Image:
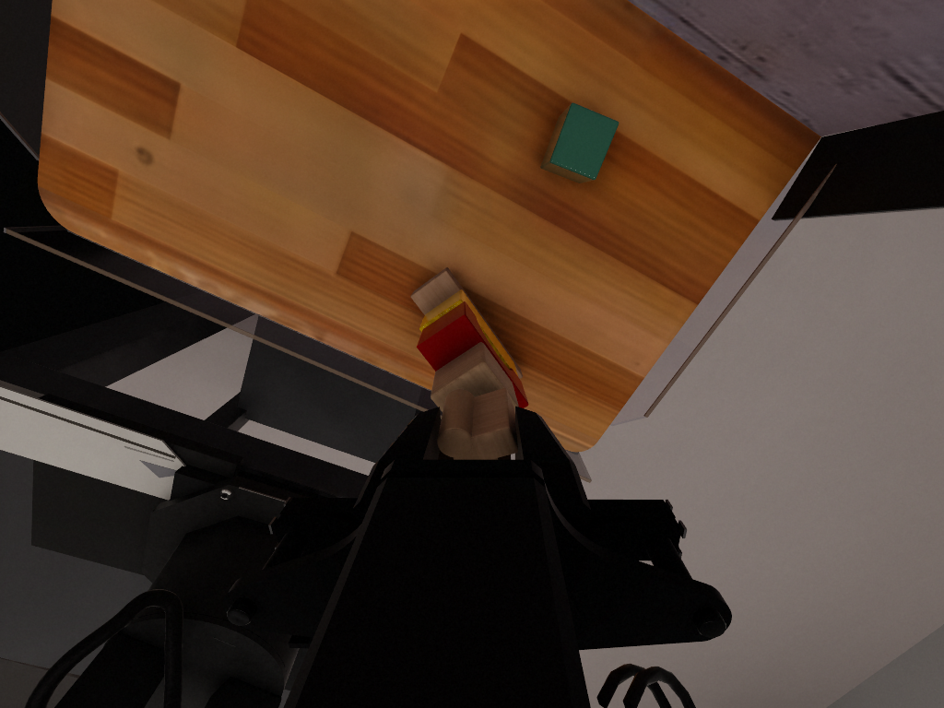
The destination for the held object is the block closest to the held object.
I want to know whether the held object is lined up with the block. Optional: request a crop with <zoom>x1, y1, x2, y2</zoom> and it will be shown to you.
<zoom>370, 310, 550, 490</zoom>
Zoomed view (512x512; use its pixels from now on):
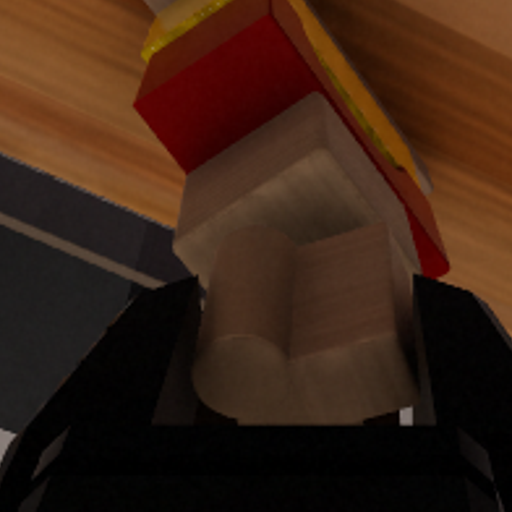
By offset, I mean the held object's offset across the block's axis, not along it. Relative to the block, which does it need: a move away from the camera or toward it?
away
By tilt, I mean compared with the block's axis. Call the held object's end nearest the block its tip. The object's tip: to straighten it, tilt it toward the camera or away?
Away, by 4°.
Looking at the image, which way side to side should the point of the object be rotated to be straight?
Left
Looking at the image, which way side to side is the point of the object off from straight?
Right
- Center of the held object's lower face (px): (309, 304)
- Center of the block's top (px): (299, 268)
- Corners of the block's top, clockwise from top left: (167, 249), (324, 148), (428, 287), (275, 379)
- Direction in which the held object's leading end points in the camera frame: [0.04, -0.42, 0.91]
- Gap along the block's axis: 14.7 mm
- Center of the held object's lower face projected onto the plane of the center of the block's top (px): (307, 255)
